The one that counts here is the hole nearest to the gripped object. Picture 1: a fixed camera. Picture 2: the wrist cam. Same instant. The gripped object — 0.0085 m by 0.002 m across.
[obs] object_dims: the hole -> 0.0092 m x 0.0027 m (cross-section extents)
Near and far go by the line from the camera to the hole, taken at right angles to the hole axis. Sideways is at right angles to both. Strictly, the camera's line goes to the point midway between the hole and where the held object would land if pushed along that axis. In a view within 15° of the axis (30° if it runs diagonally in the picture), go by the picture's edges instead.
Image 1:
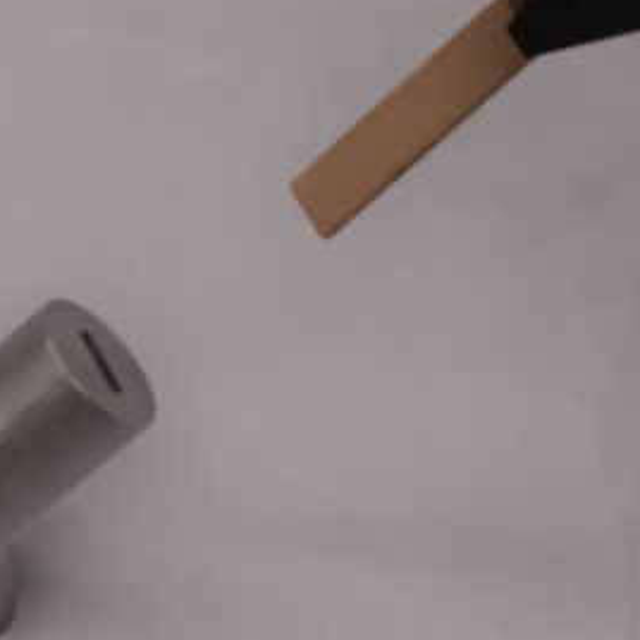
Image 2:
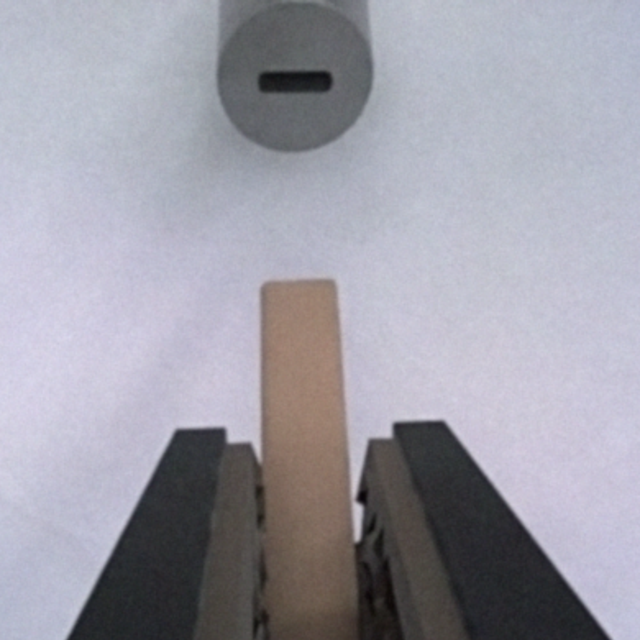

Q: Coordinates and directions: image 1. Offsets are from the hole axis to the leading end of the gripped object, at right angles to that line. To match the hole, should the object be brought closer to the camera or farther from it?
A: Closer
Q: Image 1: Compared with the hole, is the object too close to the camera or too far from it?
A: Too far
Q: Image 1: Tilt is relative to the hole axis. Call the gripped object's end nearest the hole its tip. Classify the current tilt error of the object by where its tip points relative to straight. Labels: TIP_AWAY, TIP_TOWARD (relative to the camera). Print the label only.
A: TIP_AWAY
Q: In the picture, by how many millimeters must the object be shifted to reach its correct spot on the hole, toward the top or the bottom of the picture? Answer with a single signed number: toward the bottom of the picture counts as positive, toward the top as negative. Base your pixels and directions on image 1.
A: -2.2 mm
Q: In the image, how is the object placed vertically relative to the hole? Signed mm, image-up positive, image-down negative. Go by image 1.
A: -2.2 mm
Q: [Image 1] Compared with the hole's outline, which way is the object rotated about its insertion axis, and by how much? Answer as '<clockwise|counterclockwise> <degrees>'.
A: counterclockwise 2
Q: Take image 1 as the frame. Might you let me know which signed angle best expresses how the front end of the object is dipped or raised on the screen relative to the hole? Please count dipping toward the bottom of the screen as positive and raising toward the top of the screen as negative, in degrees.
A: +2°
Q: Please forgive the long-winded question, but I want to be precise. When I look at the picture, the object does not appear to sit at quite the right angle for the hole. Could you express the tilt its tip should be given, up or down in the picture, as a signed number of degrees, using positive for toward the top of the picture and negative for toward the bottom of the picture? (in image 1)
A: +2°
